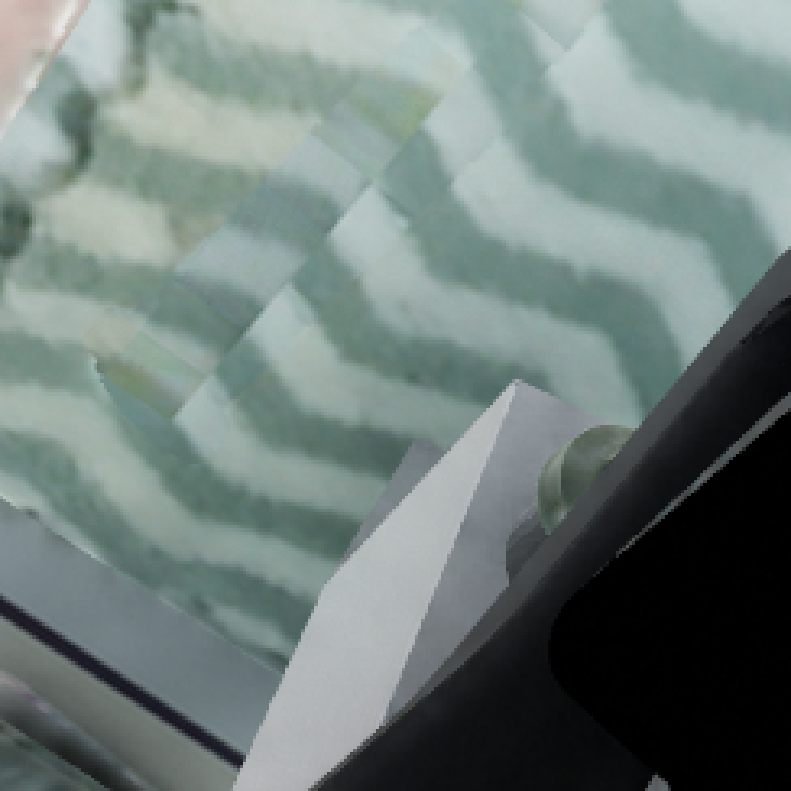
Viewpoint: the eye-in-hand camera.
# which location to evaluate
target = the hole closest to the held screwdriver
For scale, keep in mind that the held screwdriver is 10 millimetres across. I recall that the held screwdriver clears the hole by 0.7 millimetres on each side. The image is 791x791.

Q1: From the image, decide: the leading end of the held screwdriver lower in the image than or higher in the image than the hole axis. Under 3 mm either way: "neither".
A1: neither
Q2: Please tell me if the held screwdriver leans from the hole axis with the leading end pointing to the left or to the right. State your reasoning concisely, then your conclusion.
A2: Leading end at [595, 508]
10 mm back along its center line: [670, 461]
If it were straight, that would be at [657, 459]
The difference has a component of 14.5 px to the right
At about 14.12 px/mm, that's 14.5 / 14.12 = 1.0 mm
Its back end leans asin(1.0 / 10) = 6° that way, so its leading end points to the left
Answer: Left
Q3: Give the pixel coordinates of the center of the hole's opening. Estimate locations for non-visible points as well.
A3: [579, 564]
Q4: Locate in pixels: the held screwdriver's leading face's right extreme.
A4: [655, 527]
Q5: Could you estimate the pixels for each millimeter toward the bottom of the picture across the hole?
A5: 12.5
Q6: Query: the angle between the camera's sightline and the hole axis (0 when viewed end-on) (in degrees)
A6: 29
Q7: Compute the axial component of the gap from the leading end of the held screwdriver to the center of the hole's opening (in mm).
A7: 6.9
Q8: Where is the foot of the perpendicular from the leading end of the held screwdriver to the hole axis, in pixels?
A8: [618, 535]
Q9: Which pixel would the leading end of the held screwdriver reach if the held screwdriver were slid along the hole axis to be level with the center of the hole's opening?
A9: [557, 539]
